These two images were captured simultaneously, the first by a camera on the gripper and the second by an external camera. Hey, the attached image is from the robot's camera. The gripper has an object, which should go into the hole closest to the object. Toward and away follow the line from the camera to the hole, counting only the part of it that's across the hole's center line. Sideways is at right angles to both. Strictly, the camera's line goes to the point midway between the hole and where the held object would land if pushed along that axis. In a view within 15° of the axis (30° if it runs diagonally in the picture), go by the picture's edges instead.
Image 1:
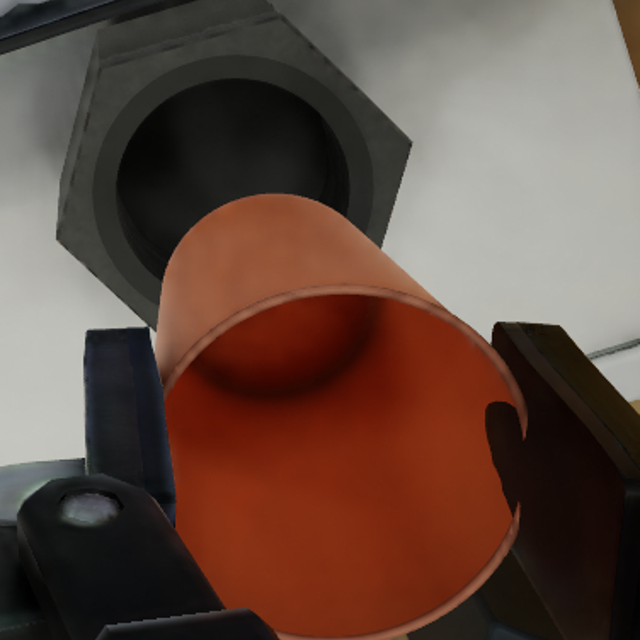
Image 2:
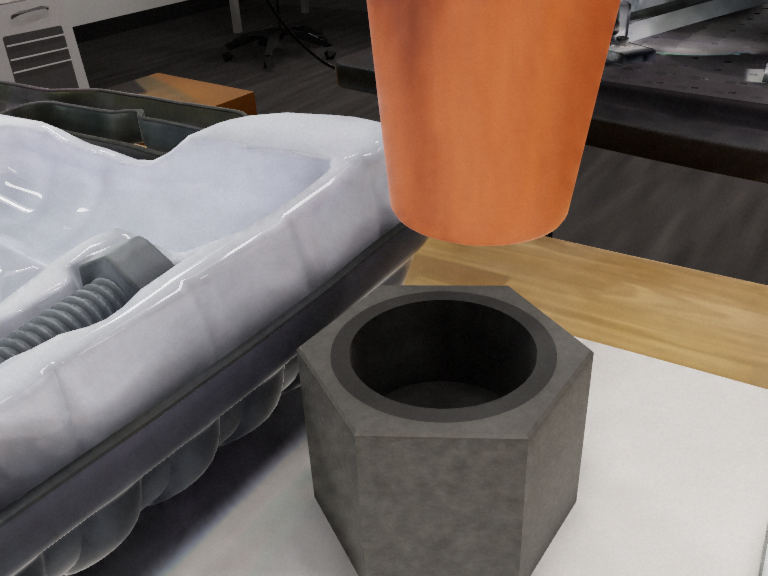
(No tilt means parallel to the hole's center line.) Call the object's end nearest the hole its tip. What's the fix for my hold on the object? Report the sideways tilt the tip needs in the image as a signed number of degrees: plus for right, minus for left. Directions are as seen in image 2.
2°

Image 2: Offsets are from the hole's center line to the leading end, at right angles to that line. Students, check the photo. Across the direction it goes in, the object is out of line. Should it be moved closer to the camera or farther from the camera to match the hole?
Farther

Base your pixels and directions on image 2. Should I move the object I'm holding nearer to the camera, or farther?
I should move it farther.

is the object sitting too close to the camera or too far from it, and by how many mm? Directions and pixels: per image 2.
too close to the camera, 3 mm

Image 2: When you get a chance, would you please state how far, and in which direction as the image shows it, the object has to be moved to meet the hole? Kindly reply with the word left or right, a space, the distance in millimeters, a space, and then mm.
left 6 mm
